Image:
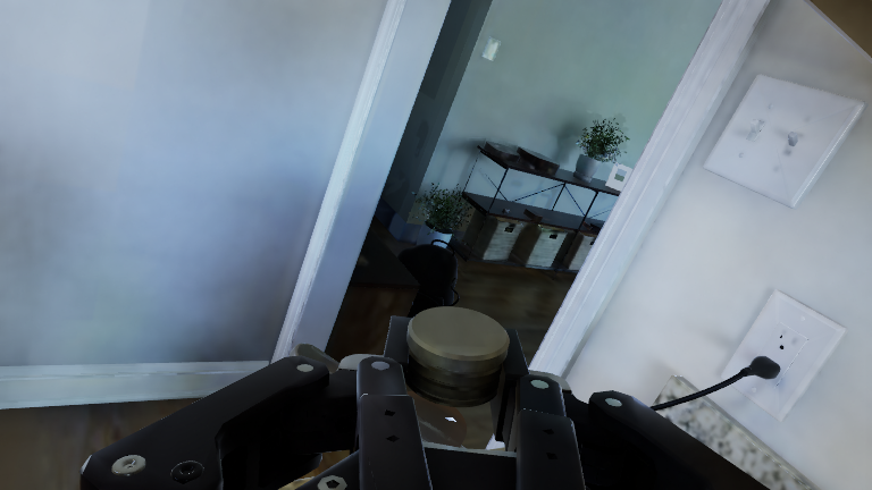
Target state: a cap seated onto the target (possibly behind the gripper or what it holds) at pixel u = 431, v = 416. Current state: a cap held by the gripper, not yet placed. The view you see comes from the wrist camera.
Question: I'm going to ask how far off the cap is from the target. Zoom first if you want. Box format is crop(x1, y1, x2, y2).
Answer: crop(390, 310, 560, 480)
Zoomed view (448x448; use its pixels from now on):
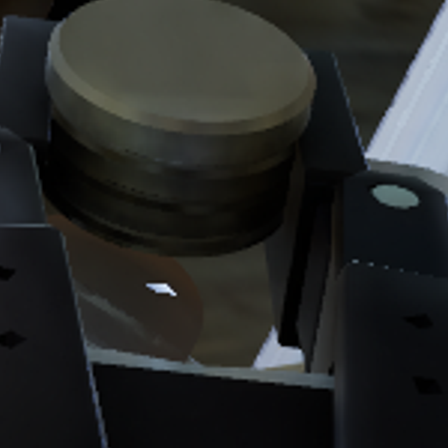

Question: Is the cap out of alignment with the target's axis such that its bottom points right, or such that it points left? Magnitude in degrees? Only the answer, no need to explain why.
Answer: right, 13°

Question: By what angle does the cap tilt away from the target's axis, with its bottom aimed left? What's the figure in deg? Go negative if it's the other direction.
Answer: -13

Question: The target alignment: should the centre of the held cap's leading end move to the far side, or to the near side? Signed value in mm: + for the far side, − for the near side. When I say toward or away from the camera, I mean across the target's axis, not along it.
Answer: -0.7

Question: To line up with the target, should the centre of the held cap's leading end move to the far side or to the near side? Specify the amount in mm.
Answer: near side, 0.7 mm

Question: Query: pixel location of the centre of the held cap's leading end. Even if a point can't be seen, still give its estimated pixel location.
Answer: (163, 175)

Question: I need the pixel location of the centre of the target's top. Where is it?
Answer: (109, 282)

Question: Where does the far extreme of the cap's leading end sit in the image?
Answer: (191, 111)

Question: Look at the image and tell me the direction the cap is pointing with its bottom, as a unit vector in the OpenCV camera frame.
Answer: [-0.13, 0.93, 0.35]

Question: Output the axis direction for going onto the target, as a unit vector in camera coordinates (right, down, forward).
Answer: [-0.36, 0.87, 0.34]

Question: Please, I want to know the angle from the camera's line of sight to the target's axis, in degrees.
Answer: 54°

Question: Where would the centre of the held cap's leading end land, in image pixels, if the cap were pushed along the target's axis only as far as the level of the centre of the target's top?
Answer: (113, 280)
